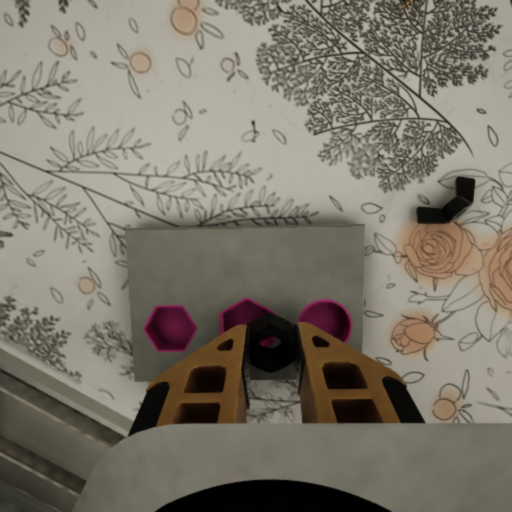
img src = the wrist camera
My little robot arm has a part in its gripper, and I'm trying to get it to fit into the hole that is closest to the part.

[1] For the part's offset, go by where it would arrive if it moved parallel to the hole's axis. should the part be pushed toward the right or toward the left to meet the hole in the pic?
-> toward the left
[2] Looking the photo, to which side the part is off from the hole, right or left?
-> Right
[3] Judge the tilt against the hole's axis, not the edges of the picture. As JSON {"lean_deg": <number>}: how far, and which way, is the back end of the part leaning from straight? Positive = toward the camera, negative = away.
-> {"lean_deg": -11.0}
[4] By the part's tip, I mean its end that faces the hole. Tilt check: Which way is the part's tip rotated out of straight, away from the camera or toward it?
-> The tip is rotated 11.0° toward the camera.
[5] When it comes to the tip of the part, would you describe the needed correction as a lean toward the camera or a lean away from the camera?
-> Away
